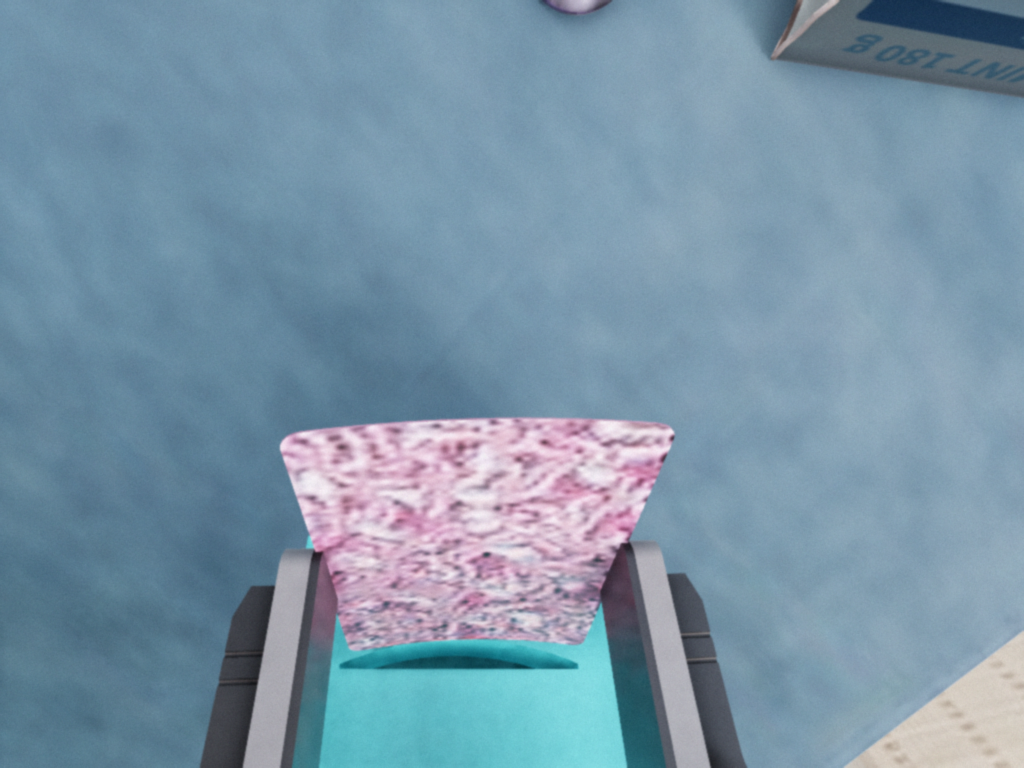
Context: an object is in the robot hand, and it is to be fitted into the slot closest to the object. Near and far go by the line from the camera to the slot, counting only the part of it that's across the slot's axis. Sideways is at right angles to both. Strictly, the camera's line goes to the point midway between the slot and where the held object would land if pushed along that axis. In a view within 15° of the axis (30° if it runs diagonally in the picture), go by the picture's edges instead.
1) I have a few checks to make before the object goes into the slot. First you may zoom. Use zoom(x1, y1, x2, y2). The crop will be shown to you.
zoom(250, 348, 670, 768)
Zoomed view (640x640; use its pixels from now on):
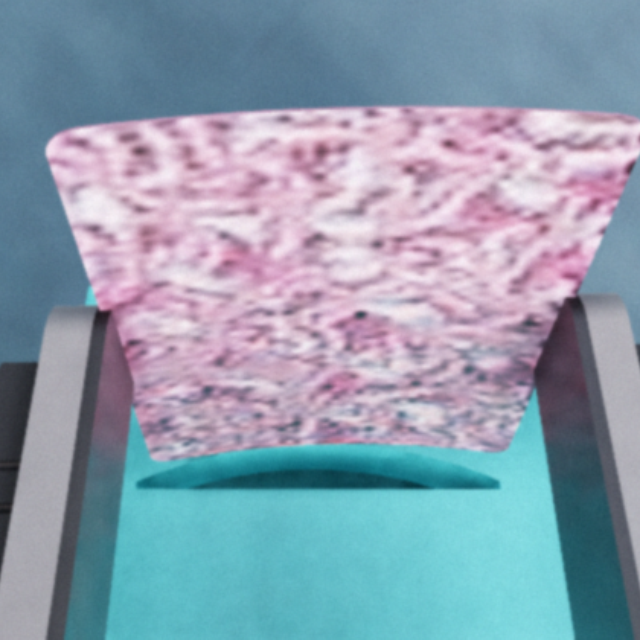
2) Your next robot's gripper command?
Swing the object's rear end 6 degrees right, pivoting on its leading end. Then push it straight in.
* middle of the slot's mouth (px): [324, 465]
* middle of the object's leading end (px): [332, 450]
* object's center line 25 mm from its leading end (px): [337, 386]
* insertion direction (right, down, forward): [-0.19, 0.64, 0.74]
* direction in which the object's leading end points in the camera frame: [-0.08, 0.67, 0.74]
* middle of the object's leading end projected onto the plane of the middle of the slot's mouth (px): [324, 468]
